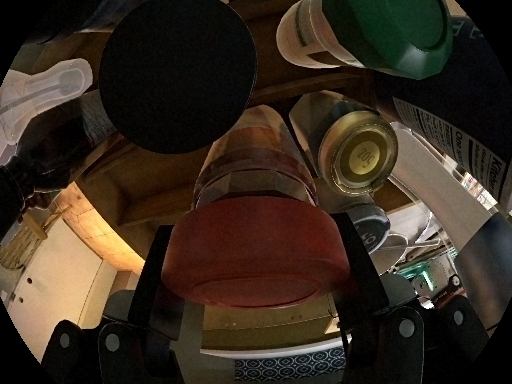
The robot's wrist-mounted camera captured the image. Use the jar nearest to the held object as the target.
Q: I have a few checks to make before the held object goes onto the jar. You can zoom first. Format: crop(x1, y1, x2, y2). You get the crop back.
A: crop(100, 84, 400, 384)
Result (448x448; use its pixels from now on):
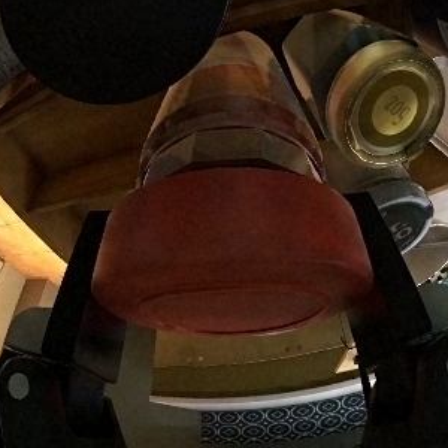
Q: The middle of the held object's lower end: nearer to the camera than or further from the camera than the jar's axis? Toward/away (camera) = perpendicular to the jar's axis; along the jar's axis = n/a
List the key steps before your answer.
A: Leading end at [232, 251], jar at [233, 239]
Gap along the axis ≈ 5.0 mm
Pushed straight on, it lands at [231, 234]
Its miss has a component of 5.6 px nearer to the camera
Scale that way ≈ 2.56 px/mm
Offset = 5.6 / 2.56 = 2.2 mm
Answer: Nearer
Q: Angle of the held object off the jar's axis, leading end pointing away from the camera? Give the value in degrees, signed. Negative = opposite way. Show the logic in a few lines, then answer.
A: Leading end at [232, 251]
10 mm back along its center line: [233, 294]
If it were straight, that would be at [233, 291]
The difference has a component of 3.0 px further from the camera
At about 2.11 px/mm, that's 3.0 / 2.11 = 1.4 mm
Its rear end leans asin(1.4 / 10) = 8° that way, so its leading end points nearer to the camera
Answer: -8
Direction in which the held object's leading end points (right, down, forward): [-0.03, -0.71, 0.70]
